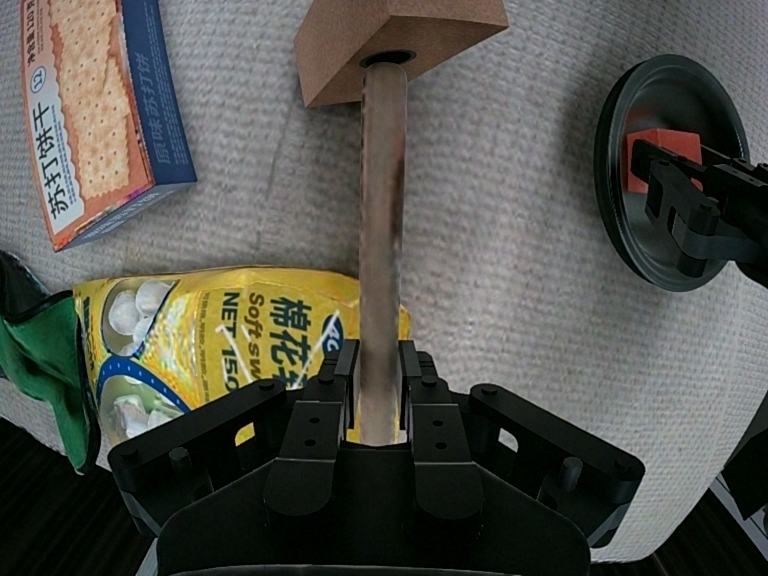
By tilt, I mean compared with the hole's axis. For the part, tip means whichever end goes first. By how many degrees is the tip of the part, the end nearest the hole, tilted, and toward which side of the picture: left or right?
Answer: 12° to the right

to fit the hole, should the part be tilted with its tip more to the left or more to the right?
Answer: left

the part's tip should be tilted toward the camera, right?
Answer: yes

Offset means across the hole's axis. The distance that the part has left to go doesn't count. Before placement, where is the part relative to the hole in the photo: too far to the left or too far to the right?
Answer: It's too far to the left.

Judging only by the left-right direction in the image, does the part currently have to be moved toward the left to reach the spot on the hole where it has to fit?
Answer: No
